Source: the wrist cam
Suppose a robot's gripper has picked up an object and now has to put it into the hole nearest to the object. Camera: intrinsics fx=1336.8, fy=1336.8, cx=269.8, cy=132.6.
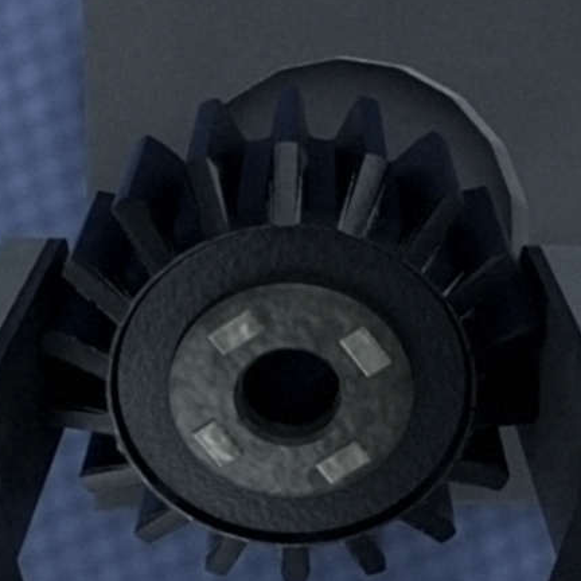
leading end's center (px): (293, 295)
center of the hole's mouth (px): (346, 241)
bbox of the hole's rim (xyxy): [164, 56, 528, 423]
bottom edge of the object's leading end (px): (293, 485)
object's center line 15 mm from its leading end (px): (291, 359)
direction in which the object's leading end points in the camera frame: [0.03, -0.34, 0.94]
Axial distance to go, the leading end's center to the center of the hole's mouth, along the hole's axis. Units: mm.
Hard to tell when looking along the axis: probably 21 to 42 mm. A look from the side would settle it.
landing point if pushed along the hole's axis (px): (290, 254)
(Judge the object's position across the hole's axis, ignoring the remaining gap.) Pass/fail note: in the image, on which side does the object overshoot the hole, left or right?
Left
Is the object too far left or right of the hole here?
left
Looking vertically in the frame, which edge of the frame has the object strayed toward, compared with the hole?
The bottom edge
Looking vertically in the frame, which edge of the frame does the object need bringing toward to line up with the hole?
The top edge
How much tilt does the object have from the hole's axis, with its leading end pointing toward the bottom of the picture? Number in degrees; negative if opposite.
-17.7
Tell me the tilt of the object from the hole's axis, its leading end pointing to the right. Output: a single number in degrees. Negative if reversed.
1.2
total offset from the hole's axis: 8.2 mm
